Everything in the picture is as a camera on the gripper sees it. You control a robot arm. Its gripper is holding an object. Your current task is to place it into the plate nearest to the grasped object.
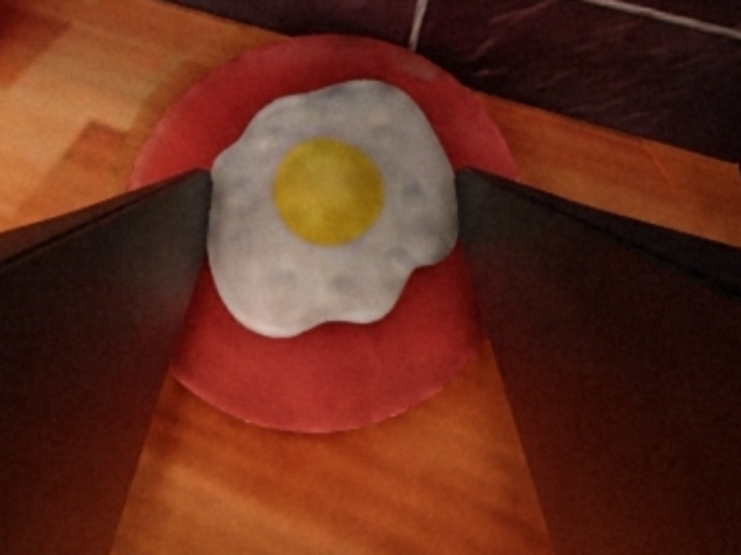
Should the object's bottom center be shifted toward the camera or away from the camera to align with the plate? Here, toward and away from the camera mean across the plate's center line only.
Away
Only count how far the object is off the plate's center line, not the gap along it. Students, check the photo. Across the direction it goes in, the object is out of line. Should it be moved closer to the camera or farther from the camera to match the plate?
Farther
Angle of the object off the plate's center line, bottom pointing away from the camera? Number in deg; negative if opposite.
9
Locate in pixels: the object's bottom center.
(331, 194)
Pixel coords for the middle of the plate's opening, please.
(332, 185)
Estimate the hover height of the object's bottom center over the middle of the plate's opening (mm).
4.6 mm
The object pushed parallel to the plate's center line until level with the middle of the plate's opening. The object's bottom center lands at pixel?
(331, 201)
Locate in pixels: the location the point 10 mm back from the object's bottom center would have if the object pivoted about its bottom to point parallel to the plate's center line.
(330, 179)
